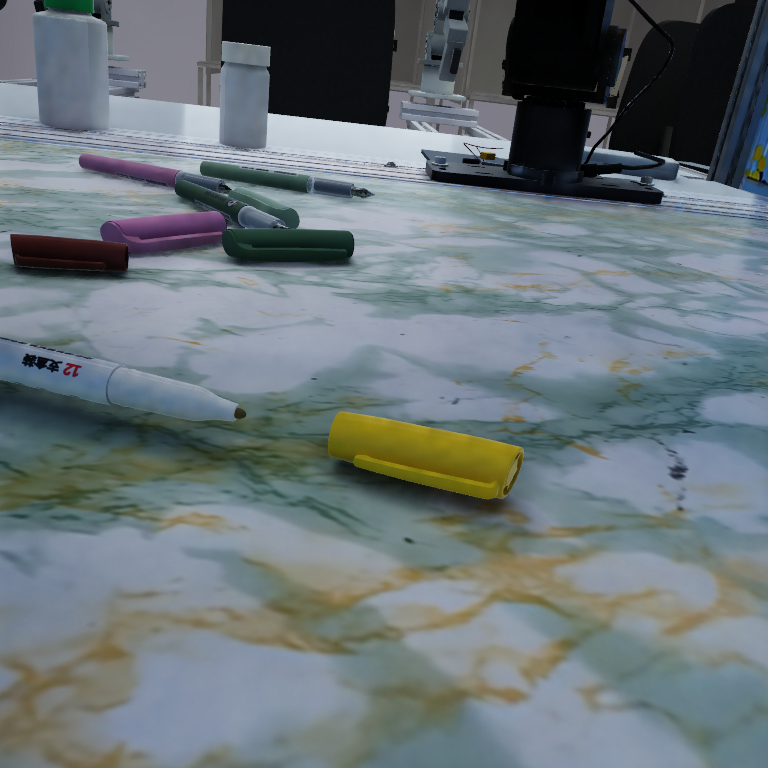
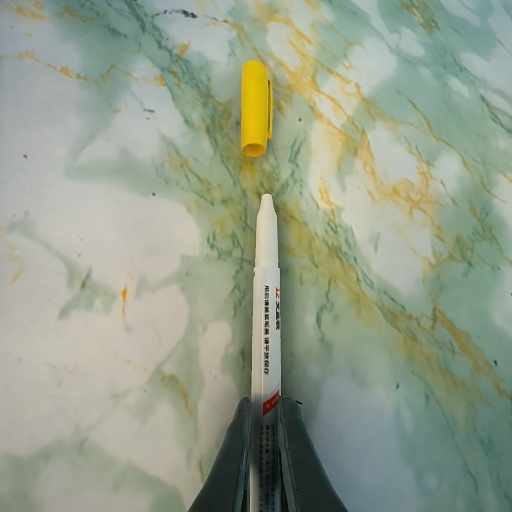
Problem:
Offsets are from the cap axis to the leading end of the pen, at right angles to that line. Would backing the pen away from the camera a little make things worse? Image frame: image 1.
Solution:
No
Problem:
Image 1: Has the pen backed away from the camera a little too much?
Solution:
No
